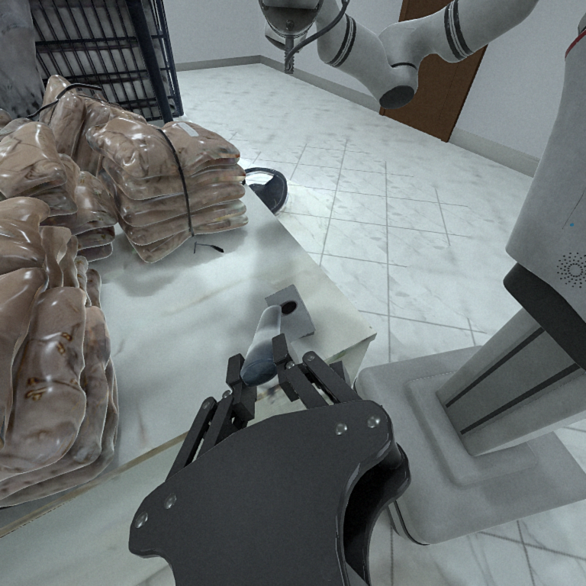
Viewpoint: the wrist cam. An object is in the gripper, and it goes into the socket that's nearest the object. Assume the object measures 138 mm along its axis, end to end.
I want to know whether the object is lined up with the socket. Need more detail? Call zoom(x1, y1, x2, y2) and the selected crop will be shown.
zoom(220, 260, 320, 360)
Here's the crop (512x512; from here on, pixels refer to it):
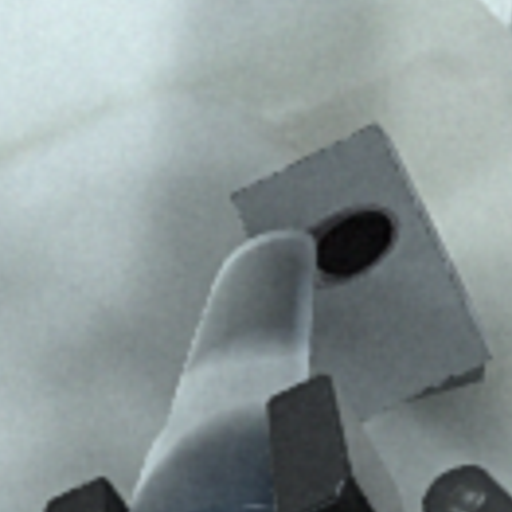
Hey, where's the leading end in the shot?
(266, 262)
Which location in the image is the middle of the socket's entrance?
(343, 246)
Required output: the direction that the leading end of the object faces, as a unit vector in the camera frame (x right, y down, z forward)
[-0.03, -0.16, 0.99]
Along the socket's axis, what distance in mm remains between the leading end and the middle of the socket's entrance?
Unclear when looking along the axis: about 9 to 38 mm. A look from the side would settle it.
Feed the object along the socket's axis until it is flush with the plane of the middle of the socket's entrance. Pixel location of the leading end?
(276, 260)
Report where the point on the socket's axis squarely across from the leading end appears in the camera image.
(337, 248)
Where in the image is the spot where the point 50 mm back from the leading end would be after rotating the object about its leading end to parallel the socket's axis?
(221, 273)
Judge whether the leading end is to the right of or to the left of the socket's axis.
left
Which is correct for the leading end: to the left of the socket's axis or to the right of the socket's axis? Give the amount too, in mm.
left, 13.4 mm
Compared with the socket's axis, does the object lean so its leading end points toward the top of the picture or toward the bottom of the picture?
up
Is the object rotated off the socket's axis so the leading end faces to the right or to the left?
left
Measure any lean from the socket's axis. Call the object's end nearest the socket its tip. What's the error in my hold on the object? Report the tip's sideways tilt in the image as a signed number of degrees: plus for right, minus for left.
-5°
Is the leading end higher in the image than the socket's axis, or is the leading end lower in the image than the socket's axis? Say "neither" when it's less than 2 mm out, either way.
lower
